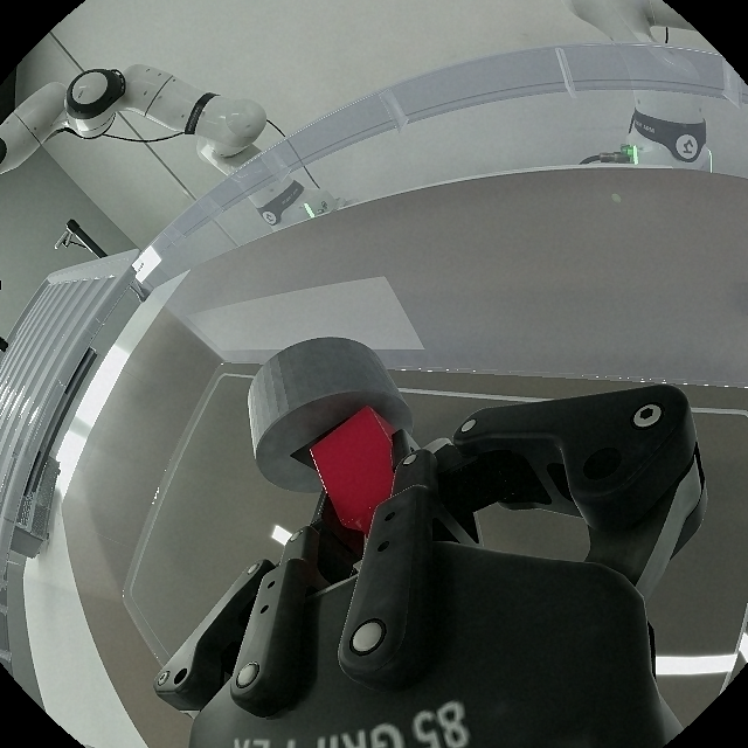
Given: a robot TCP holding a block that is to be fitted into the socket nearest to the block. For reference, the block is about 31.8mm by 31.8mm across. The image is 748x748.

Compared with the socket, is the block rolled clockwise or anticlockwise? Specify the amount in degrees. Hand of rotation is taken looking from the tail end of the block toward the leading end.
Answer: anticlockwise, 1 degree
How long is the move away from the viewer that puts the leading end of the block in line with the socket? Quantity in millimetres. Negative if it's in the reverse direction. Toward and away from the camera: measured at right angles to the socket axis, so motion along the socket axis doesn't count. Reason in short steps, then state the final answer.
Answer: Leading end at (356, 441), socket at (338, 450)
Gap along the axis ≈ 4.0 mm
Pushed straight in, it lands at (354, 434)
Its miss has a component of 9.7 px toward the viewer
Scale that way ≈ 1.23 px/mm
Offset = 9.7 / 1.23 = 7.9 mm
Answer: 7.9
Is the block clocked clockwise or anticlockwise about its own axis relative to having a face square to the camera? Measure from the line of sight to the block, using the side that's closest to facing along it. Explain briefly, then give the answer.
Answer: Across its leading end, its midline runs from (329, 461) to (385, 420)
Square to the camera, that would run from (325, 457) to (388, 425)
So it's rolled about 17° anticlockwise
Answer: anticlockwise
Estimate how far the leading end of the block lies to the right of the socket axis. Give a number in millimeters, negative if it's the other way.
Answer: 9.6
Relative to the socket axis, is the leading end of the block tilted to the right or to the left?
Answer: left
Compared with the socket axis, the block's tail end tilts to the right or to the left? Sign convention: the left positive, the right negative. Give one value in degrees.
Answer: -4
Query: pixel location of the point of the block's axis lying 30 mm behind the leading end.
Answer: (385, 496)
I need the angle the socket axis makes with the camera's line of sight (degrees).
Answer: 56 degrees
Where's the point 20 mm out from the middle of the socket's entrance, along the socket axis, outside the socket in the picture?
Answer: (351, 486)
